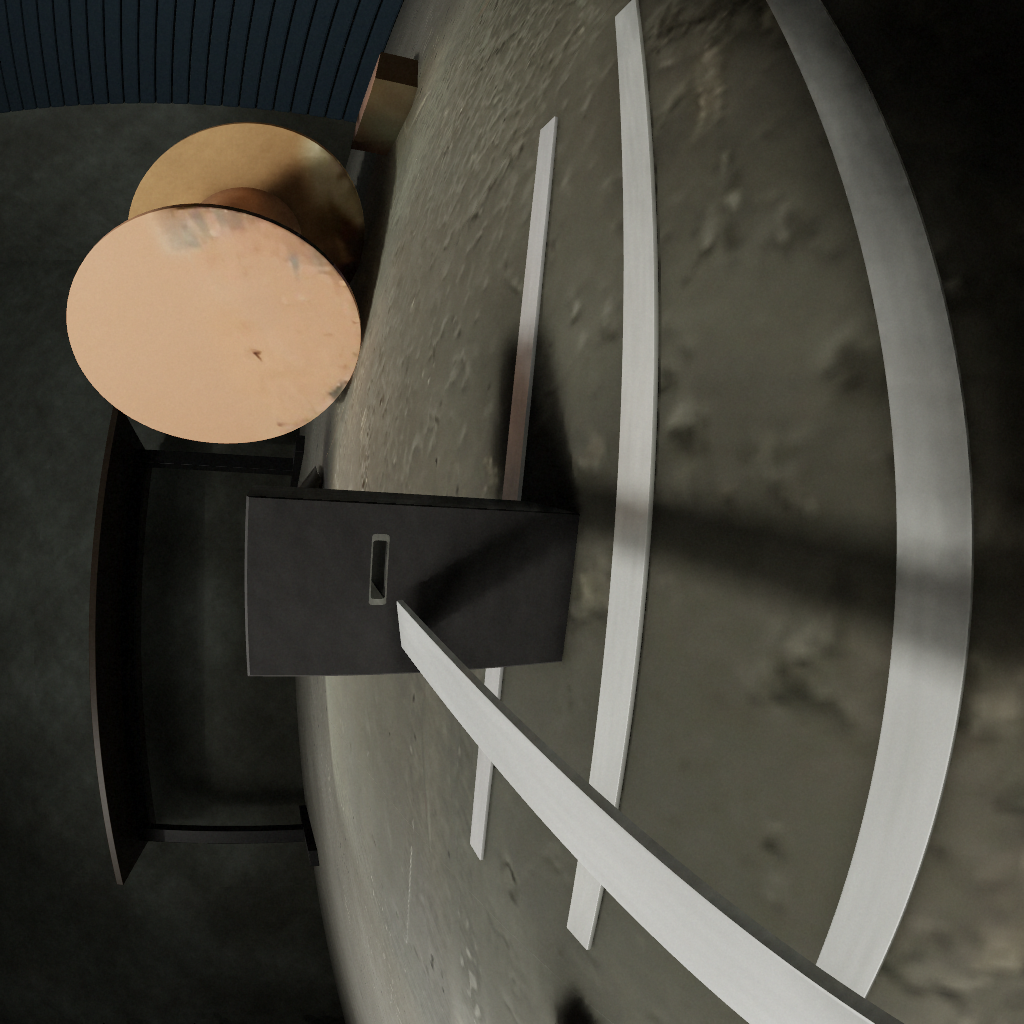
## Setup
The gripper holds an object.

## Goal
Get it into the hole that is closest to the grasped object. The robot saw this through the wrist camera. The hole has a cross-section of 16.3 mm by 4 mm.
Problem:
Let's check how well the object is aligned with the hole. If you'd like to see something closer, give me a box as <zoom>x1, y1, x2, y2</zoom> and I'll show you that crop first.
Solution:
<zoom>300, 520, 530, 750</zoom>
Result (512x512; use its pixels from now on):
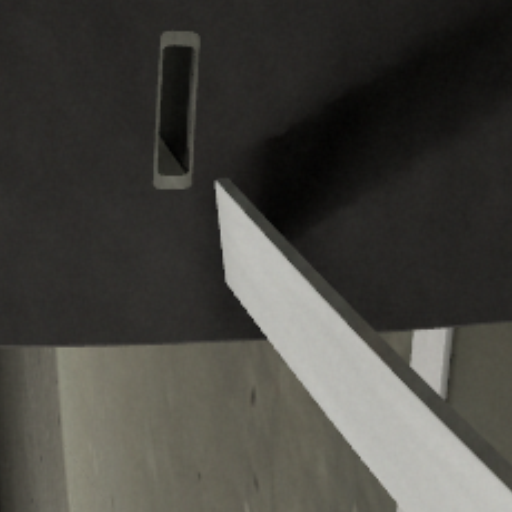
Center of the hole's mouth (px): (176, 111)
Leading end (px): (227, 231)
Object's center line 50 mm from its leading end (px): (381, 412)
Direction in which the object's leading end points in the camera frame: [-0.45, -0.13, 0.88]
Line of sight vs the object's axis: 24°
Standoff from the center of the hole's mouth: 2 mm
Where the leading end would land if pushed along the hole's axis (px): (223, 226)
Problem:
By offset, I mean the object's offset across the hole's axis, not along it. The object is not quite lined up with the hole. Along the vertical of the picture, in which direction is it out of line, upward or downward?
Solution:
Downward
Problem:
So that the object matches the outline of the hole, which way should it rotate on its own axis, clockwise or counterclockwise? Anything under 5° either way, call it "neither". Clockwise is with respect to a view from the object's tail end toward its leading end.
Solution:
Clockwise
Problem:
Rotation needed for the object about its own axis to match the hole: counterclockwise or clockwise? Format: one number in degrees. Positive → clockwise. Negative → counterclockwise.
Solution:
9
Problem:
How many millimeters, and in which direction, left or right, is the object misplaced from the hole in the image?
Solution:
5 mm, right
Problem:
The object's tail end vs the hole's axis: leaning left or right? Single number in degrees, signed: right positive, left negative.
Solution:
2
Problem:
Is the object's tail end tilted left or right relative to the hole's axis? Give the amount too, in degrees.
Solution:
Right, 2°
